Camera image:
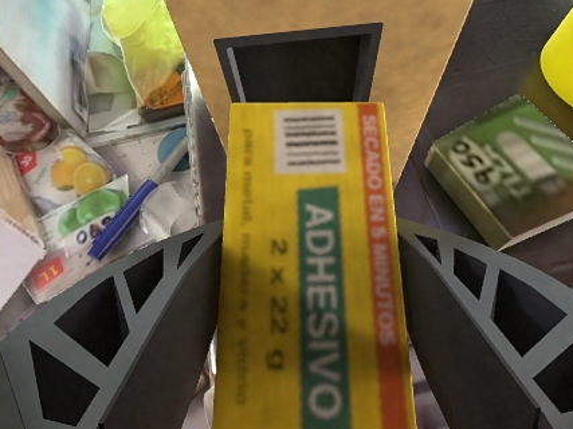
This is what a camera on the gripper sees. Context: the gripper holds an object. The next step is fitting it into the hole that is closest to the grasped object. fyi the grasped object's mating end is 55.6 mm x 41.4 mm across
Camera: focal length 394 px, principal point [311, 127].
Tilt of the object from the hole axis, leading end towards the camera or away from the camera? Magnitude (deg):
10° towards
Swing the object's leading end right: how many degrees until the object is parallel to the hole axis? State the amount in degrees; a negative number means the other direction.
-5
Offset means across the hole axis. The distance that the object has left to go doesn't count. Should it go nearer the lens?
Yes
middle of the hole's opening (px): [302, 98]
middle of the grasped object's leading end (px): [306, 136]
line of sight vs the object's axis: 69°
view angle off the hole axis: 54°
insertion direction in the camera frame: [-0.13, -0.84, 0.53]
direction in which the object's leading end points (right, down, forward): [-0.04, -0.93, 0.37]
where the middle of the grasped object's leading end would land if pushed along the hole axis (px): [301, 102]
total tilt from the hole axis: 12°
